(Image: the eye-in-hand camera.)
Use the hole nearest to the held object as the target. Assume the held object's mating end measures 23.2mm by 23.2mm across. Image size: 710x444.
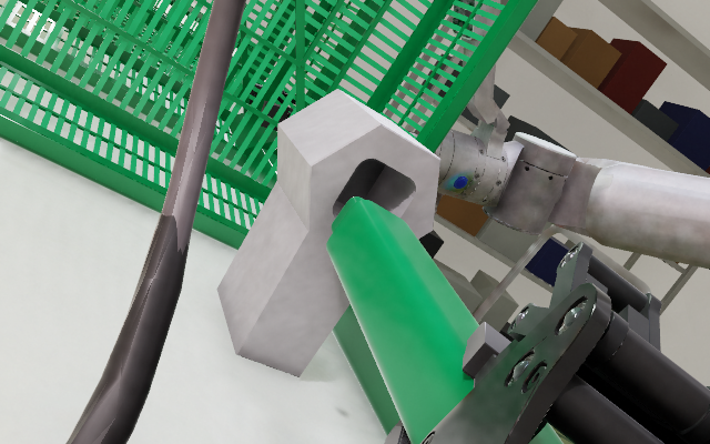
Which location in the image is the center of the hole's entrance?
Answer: (374, 199)
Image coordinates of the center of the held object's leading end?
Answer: (358, 221)
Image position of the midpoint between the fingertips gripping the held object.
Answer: (465, 406)
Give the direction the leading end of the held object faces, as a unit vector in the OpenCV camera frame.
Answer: [-0.23, -0.41, 0.88]
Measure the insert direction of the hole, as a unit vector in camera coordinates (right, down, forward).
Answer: [-0.30, -0.39, 0.87]
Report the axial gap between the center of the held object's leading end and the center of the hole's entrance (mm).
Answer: 6 mm
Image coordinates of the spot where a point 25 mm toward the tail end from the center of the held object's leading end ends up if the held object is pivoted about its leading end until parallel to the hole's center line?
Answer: (382, 251)
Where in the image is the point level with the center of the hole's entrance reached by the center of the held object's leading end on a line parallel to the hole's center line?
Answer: (353, 215)
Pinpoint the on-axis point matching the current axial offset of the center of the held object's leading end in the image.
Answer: (380, 205)
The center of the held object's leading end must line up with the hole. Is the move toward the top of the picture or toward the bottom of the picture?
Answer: up
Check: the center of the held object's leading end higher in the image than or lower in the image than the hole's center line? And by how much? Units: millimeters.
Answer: lower, 5 mm
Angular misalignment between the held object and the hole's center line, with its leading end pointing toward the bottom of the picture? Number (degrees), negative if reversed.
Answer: 0
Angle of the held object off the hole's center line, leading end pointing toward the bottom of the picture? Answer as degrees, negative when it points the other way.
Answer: 0
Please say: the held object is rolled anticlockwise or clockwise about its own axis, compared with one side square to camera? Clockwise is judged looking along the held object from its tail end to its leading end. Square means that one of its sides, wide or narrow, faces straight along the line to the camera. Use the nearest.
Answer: anticlockwise
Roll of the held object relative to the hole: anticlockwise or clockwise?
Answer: clockwise
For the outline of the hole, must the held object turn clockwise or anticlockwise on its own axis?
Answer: anticlockwise
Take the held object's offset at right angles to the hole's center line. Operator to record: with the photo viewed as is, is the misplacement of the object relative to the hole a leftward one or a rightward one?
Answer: Leftward
